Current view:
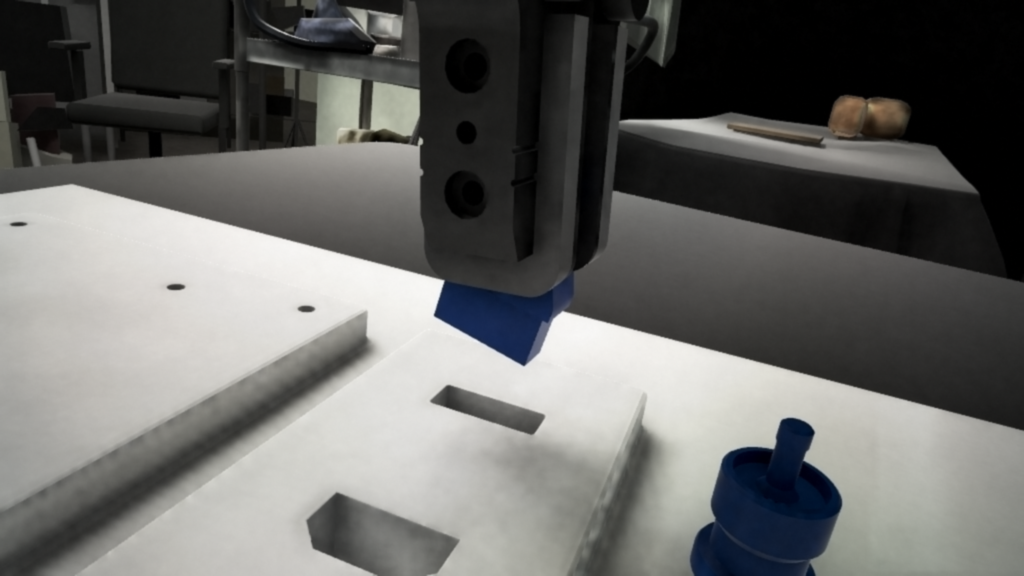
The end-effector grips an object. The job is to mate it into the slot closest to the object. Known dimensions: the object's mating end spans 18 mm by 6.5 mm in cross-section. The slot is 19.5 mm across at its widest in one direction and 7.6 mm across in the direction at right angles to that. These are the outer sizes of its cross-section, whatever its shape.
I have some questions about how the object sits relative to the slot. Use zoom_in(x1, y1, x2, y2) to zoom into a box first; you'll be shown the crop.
zoom_in(340, 200, 620, 480)
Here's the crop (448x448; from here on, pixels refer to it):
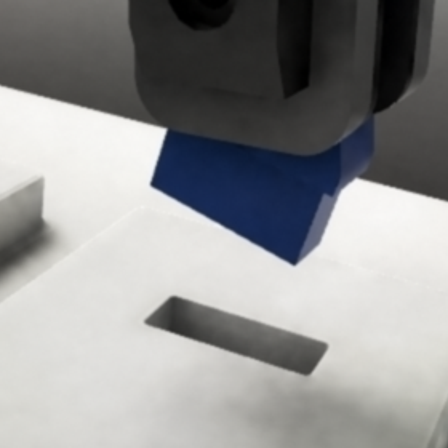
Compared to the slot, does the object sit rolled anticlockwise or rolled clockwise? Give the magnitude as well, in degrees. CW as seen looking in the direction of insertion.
clockwise, 4°
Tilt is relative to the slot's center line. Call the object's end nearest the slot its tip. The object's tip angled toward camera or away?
away
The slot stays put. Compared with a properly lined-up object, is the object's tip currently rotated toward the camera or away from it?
The tip is rotated 5° away from the camera.
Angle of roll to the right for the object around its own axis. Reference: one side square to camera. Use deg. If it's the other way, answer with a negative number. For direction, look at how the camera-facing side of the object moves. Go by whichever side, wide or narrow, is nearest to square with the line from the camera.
-19
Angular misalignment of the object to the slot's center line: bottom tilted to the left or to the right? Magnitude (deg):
left, 11°
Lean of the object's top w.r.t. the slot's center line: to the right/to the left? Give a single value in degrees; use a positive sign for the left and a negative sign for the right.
-11
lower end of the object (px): (234, 214)
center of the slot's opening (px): (237, 333)
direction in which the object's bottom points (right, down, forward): [-0.31, 0.86, 0.41]
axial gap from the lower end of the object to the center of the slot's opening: 13.9 mm
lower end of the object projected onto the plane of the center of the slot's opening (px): (219, 329)
